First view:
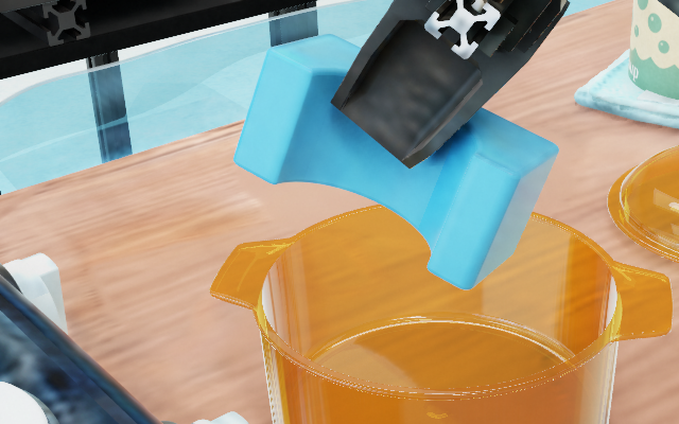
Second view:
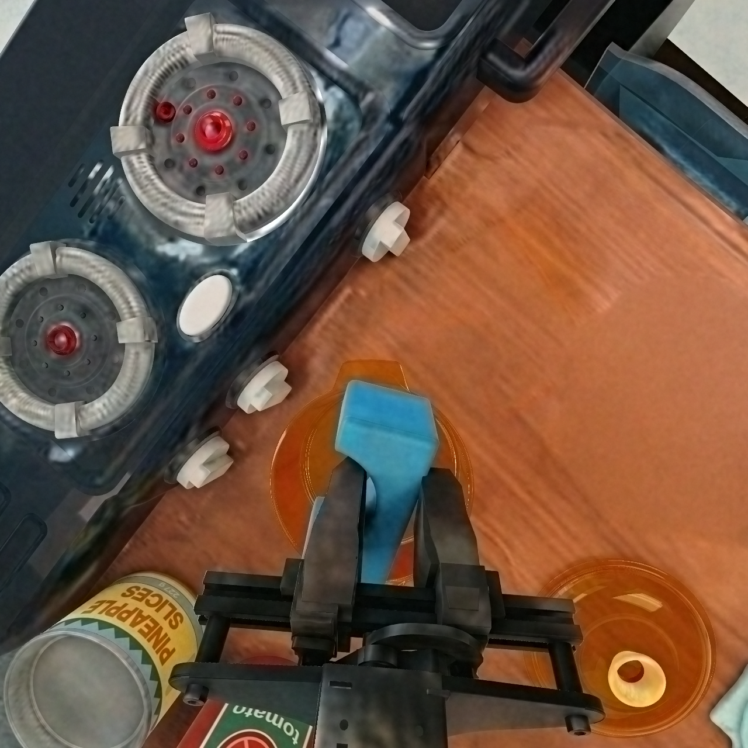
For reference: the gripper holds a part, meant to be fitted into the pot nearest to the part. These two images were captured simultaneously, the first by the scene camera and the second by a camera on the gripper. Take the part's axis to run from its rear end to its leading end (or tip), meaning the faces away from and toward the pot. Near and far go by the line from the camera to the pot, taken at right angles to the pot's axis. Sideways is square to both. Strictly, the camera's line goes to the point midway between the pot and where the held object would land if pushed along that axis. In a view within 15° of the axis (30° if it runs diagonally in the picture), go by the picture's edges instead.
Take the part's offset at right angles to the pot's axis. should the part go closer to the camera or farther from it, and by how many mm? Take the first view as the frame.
closer to the camera, 4.5 mm

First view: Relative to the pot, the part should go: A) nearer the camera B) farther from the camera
A

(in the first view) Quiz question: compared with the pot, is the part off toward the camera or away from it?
Away from it

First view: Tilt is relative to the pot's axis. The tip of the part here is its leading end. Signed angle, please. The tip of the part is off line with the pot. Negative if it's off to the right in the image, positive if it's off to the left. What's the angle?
21°

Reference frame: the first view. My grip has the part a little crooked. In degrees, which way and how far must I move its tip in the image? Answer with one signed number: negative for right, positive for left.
-21°

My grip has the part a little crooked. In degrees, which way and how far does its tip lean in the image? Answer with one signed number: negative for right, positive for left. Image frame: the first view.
21°

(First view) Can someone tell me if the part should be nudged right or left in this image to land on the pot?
It should be nudged right.

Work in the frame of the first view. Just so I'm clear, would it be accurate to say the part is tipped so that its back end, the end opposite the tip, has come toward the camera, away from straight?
No
